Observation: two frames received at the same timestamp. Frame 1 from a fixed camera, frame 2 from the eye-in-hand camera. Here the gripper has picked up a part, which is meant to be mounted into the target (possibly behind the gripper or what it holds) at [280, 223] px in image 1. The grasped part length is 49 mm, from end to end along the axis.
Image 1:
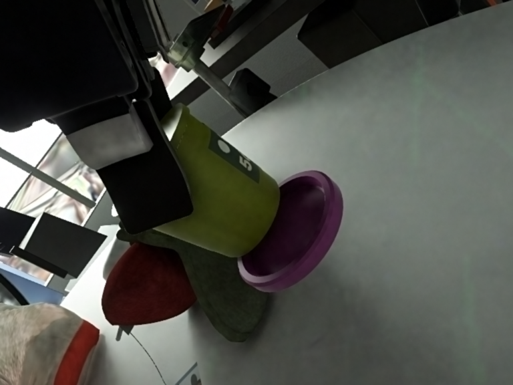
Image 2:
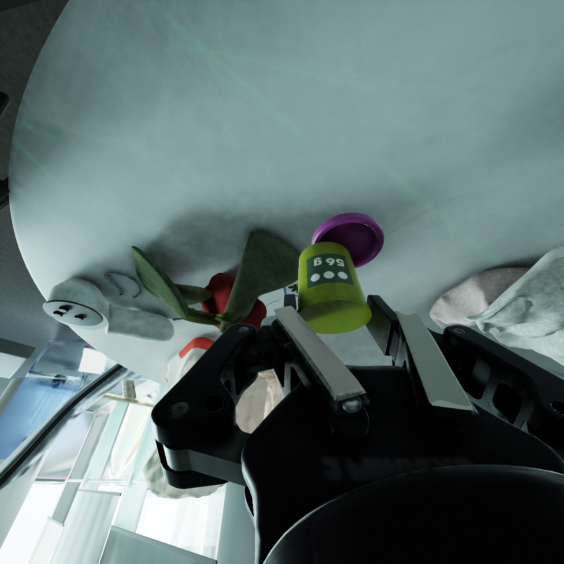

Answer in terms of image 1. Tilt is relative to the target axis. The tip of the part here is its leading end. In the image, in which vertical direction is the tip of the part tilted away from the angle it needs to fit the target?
Up

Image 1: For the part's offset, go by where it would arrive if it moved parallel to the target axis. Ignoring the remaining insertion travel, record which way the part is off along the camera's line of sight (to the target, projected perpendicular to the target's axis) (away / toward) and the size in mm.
Away, 17.9 mm

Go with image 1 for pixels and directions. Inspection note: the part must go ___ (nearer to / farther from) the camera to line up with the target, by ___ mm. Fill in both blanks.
Nearer to, 17.9 mm
